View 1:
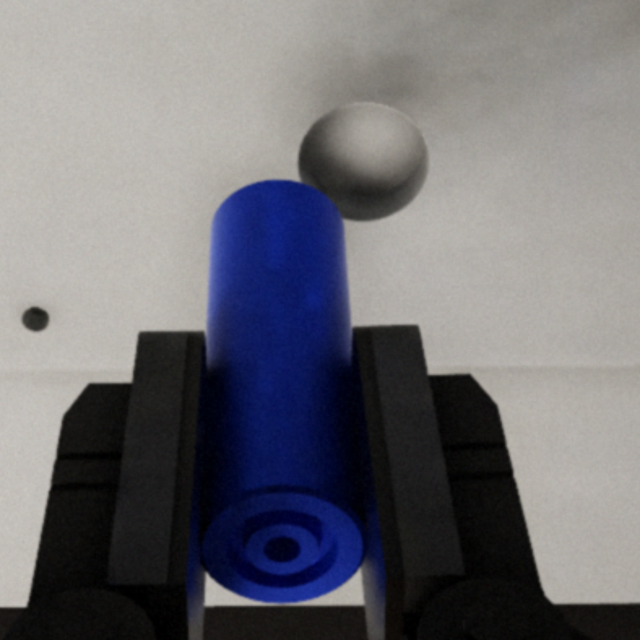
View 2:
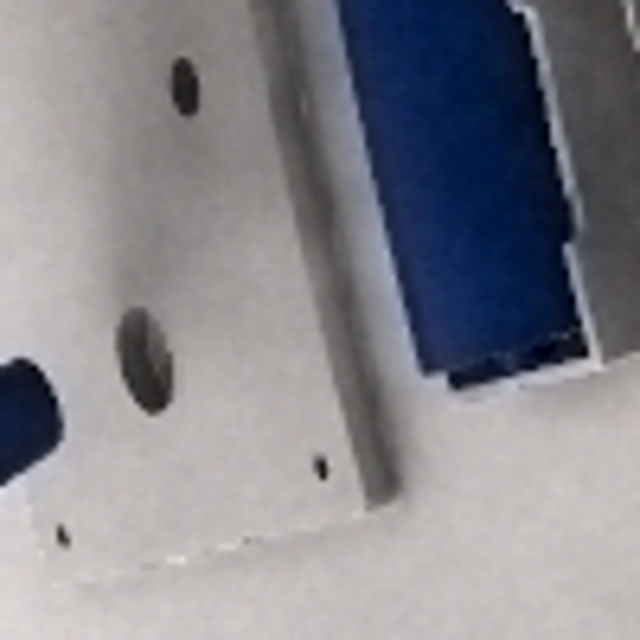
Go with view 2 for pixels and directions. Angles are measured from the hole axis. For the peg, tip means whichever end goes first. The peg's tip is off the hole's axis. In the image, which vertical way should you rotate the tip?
Down

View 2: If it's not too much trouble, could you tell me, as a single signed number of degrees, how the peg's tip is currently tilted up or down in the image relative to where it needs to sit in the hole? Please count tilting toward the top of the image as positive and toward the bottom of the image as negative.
+9°

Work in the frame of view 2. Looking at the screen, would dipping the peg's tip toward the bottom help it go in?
Yes

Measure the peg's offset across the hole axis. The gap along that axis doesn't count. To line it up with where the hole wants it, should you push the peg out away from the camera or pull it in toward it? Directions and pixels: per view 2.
Pull in

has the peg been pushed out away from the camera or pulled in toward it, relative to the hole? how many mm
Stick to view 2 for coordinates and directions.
pushed out away from the camera, 11.4 mm

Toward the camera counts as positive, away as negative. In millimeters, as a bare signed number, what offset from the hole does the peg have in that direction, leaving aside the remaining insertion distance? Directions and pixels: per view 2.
-11.4
